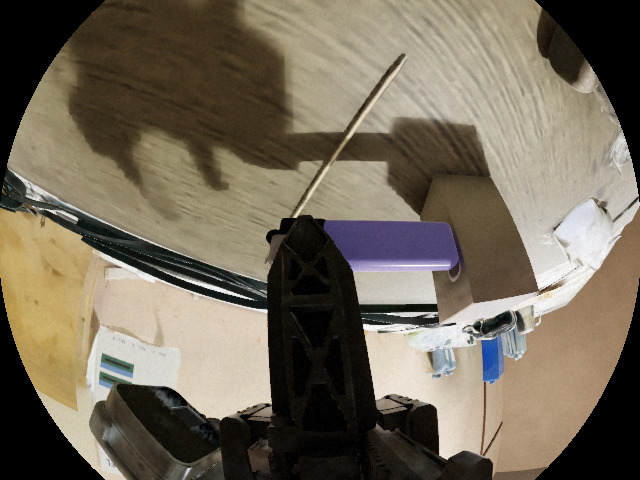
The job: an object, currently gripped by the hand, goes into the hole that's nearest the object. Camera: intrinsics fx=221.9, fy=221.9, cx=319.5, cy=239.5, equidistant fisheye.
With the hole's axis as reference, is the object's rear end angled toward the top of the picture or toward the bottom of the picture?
Up

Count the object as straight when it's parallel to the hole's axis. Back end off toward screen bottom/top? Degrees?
Toward screen top, 2°

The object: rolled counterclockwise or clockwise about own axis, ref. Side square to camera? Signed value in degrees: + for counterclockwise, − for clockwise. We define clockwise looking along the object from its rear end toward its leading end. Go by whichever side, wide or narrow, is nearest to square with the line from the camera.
29

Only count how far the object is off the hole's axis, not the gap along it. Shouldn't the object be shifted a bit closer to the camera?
No

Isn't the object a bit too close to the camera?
Yes

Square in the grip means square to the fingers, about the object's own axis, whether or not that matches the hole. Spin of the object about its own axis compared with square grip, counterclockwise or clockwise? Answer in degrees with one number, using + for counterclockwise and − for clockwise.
-3

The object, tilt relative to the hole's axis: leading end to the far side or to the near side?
Far side

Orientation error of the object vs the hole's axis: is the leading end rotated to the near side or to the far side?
Far side
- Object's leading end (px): (452, 245)
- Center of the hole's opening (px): (450, 254)
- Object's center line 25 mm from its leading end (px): (402, 245)
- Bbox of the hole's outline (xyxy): [442, 231, 459, 278]
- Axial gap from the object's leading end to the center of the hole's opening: 1.6 mm
